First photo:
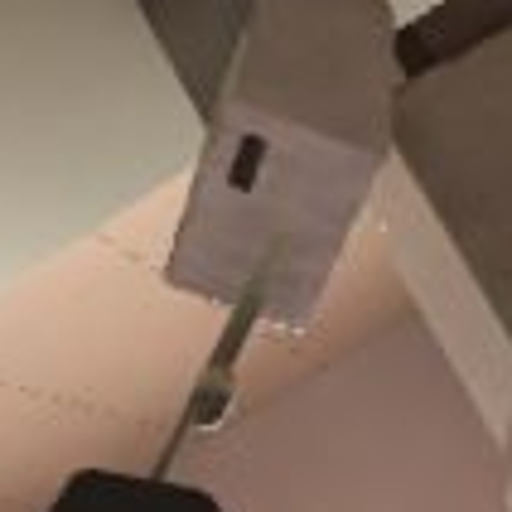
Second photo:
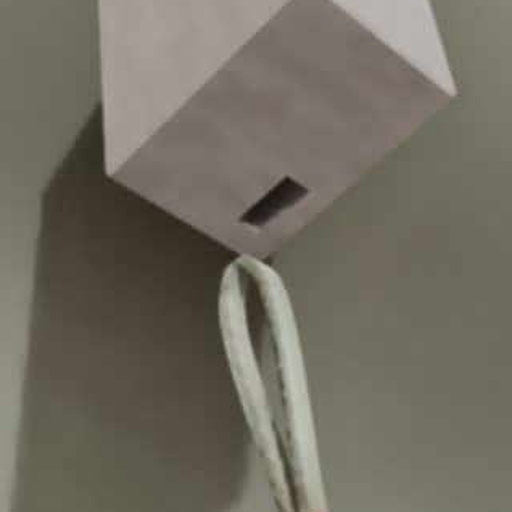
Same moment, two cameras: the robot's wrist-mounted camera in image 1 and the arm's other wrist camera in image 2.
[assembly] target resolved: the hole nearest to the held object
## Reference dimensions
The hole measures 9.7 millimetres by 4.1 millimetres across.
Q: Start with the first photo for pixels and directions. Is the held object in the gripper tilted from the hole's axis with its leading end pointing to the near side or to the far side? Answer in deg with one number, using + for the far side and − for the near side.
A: 3
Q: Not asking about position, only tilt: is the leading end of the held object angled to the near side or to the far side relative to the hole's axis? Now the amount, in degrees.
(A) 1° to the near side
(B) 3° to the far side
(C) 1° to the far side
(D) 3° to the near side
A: B
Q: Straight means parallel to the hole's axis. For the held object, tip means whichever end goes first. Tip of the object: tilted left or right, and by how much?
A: Right by 9°
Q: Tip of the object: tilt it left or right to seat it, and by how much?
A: Left by 9°
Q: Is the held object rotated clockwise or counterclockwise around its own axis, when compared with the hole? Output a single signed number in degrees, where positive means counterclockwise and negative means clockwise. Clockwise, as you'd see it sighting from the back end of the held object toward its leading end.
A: -1
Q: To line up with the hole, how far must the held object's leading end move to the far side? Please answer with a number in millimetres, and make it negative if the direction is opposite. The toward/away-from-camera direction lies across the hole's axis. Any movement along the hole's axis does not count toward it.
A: -1.8
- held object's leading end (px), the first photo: (283, 238)
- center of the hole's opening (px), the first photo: (247, 162)
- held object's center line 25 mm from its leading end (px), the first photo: (239, 326)
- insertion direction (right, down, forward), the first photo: [0.08, -0.64, 0.76]
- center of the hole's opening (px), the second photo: (273, 205)
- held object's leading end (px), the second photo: (242, 265)
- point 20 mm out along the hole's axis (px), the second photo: (290, 317)
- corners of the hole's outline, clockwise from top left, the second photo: (236, 220), (286, 175), (309, 190), (259, 234)
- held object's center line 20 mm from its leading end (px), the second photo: (276, 404)
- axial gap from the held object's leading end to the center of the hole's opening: 16.1 mm
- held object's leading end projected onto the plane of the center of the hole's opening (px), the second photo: (231, 175)
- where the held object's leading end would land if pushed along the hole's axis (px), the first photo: (292, 182)
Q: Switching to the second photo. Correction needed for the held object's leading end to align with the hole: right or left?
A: right
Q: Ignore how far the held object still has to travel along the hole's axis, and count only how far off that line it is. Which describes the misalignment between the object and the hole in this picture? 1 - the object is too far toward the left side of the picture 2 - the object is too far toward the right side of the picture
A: 1
